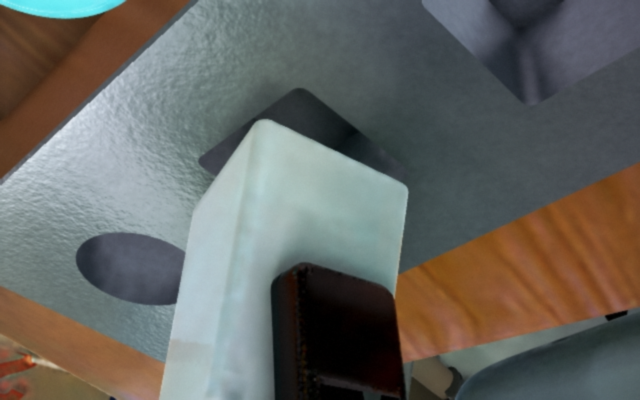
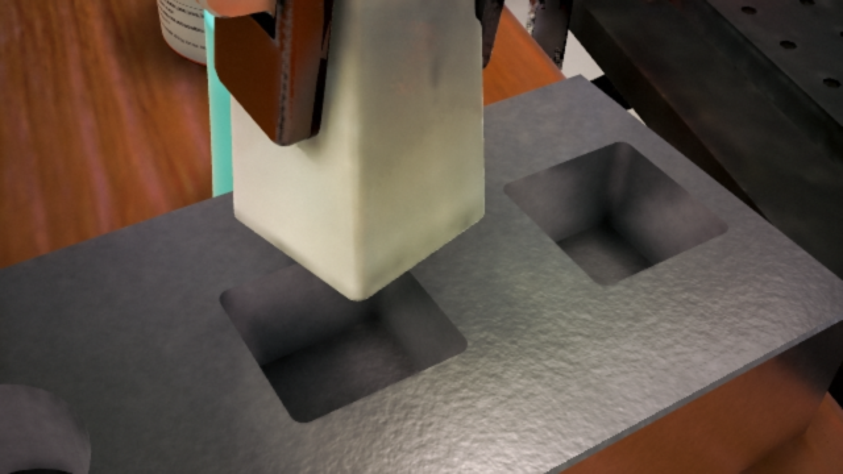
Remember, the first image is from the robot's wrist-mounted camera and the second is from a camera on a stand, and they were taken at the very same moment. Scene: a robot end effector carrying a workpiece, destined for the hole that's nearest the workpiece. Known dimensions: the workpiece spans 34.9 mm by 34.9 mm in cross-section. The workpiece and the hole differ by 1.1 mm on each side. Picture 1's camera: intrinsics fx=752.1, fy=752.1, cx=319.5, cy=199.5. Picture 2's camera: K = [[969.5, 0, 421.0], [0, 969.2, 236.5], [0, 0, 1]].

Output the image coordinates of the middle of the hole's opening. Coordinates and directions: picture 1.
[302, 167]
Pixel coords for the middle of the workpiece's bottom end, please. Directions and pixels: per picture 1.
[297, 198]
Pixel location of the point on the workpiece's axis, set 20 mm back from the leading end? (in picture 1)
[285, 274]
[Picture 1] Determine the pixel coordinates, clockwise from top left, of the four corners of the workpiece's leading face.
[260, 111], [413, 185], [327, 267], [191, 210]
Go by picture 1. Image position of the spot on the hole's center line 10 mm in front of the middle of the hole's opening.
[298, 199]
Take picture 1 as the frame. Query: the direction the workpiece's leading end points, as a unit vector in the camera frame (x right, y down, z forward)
[0.10, -0.74, 0.66]
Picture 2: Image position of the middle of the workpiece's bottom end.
[360, 216]
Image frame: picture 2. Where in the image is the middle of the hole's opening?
[341, 320]
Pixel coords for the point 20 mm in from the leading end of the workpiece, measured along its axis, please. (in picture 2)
[358, 129]
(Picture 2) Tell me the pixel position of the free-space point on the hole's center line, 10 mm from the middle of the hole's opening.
[340, 284]
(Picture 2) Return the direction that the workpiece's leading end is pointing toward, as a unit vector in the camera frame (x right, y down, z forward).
[-0.02, 0.76, 0.65]
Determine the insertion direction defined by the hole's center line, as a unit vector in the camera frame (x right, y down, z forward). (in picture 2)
[-0.04, 0.73, 0.68]
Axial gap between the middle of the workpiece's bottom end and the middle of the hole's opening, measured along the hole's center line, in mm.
18 mm
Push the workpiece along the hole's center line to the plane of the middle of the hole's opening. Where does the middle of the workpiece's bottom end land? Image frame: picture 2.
[360, 284]
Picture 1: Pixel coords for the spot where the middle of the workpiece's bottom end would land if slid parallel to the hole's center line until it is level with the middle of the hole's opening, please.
[305, 136]
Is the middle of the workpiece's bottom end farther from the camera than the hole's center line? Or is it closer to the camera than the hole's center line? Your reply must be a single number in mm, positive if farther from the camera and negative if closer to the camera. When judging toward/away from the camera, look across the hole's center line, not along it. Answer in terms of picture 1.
-11
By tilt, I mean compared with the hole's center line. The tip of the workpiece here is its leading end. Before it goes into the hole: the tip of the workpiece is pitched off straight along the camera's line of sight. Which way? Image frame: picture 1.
Away from the lens
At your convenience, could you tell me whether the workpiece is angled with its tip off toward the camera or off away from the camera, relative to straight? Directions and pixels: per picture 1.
Away
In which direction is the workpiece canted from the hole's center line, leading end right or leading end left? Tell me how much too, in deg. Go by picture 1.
1 degree right
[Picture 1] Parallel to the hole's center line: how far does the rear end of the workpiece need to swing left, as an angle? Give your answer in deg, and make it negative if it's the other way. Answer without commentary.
-1
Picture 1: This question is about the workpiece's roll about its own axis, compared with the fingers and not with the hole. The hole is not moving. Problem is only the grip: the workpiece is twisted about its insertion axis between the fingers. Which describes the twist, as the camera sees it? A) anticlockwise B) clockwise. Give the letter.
A
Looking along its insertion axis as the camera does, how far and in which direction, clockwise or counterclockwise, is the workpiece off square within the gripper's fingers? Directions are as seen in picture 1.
It's 8° counterclockwise off square in the fingers.
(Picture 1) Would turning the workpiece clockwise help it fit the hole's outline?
Yes.
